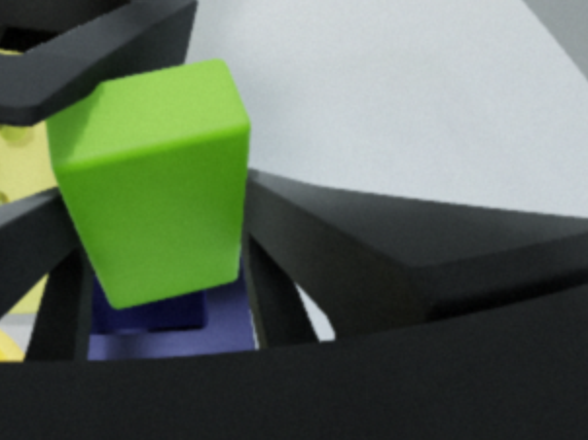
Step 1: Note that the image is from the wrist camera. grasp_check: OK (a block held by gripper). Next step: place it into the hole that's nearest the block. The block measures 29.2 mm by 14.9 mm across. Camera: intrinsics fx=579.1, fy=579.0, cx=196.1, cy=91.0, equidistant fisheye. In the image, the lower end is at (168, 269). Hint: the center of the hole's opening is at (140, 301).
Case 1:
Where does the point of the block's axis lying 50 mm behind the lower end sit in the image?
(148, 140)
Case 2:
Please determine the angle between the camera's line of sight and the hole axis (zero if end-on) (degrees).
28°
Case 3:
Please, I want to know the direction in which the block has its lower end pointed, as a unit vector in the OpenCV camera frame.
[0.02, 0.65, 0.76]
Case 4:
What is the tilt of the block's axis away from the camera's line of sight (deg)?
24°
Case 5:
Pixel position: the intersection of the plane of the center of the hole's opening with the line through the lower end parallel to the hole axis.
(171, 289)
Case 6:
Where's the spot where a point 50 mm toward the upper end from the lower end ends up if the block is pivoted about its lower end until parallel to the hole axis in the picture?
(151, 110)
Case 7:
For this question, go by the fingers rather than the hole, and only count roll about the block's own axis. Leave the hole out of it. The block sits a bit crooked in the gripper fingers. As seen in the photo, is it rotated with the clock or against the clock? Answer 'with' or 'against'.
against
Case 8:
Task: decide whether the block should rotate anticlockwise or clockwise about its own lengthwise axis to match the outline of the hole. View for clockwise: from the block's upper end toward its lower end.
clockwise
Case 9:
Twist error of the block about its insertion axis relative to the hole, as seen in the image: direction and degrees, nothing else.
counterclockwise 10°
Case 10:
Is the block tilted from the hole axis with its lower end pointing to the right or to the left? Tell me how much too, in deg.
right, 2°
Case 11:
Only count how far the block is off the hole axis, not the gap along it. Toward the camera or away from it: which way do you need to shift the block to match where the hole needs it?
Toward
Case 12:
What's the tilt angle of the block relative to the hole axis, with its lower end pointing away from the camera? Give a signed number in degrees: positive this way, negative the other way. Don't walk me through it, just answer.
+7
